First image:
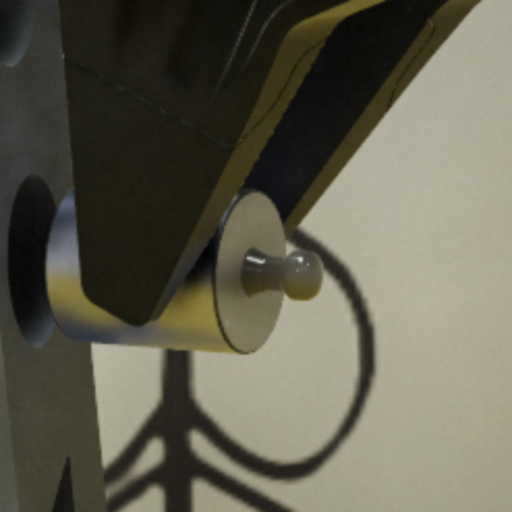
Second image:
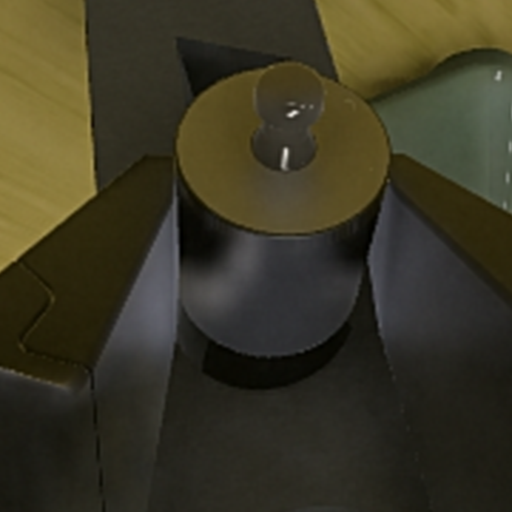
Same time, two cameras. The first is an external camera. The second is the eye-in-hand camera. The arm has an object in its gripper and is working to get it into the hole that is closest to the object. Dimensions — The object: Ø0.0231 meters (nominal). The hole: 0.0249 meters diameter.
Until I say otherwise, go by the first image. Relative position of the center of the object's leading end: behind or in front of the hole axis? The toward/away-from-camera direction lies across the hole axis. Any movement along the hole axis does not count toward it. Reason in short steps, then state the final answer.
The first image: leading end at (83,261), hole at (35,260)
The second image: leading end at (267,276), hole at (263,304)
Let g be the gap along the axis, d the offset away from the first image's camera, and s the offset downward in the first image
s ≈ 0.2 mm
In the first image it looks 6.8 mm out along the axis: 0.95 g + 0.32 d = 6.8
In the second image it looks 1.5 mm across the axis (right is positive): -0.94 d + 0.33 s = 1.5
Solving: g = 7.7 mm, d = -1.5 mm
=> In front
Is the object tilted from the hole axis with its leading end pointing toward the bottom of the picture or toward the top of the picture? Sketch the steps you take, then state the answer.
Leading end at (83,261)
30 mm back along its center line: (272,273)
If it were straight, that would be at (286,257)
The difference has a component of 15.8 px toward the bottom of the picture
At about 7.14 px/mm, that's 15.8 / 7.14 = 2.2 mm
Its rear end leans asin(2.2 / 30) = 4° that way, so its leading end points toward the top of the picture
=> Up
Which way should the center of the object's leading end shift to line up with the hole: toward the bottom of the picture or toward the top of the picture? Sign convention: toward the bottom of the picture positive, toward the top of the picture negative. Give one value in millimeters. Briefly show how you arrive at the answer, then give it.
Leading end at (83,261), hole at (35,260)
Gap along the axis ≈ 7.7 mm
Pushed straight in, it lands at (32,262)
Its miss has a component of 1.5 px toward the bottom of the picture
Scale that way ≈ 6.95 px/mm
Offset = 1.5 / 6.95 = 0.2 mm
=> -0.2
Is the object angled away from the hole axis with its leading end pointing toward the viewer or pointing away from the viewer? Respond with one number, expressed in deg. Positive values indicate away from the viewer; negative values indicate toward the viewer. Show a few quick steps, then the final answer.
If it were straight, the object would be seen about 72° from end-on
It's seen about 62° from end-on
Its rear end leans 72 - 62 = 10° toward the viewer, so its leading end points away from the viewer
=> 10
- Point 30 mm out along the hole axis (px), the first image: (236,256)
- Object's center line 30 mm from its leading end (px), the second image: (286,126)
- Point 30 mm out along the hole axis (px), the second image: (227,184)
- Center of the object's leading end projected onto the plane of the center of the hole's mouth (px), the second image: (274,302)
